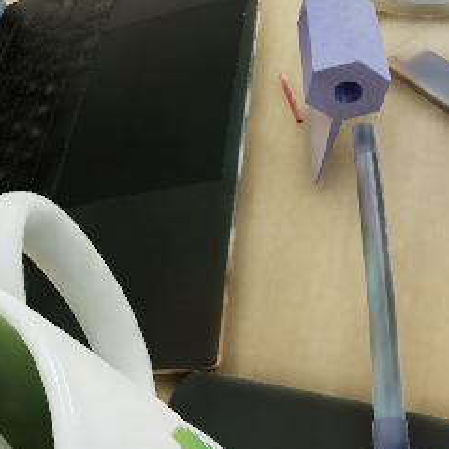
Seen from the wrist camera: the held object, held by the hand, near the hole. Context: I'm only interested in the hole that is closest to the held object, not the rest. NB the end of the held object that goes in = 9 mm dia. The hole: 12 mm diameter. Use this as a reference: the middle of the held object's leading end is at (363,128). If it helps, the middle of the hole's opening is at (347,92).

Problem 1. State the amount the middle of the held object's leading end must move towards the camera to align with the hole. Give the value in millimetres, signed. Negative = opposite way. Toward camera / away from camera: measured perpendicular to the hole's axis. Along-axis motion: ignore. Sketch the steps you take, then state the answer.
Leading end at (363,128), hole at (347,92)
Gap along the axis ≈ 23.5 mm
Pushed straight in, it lands at (356,86)
Its miss has a component of 5.2 px closer to the camera
Scale that way ≈ 1.79 px/mm
Offset = 5.2 / 1.79 = 2.9 mm
=> -2.9
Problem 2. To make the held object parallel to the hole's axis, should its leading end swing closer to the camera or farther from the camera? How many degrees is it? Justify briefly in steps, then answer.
If it were straight, the held object would be seen about 47° from end-on
It's seen about 48° from end-on
Its back end leans 48 - 47 = 1° farther from the camera, so its leading end points closer to the camera
=> Farther, 1 degree
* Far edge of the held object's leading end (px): (364,136)
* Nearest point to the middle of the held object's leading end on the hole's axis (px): (353,134)
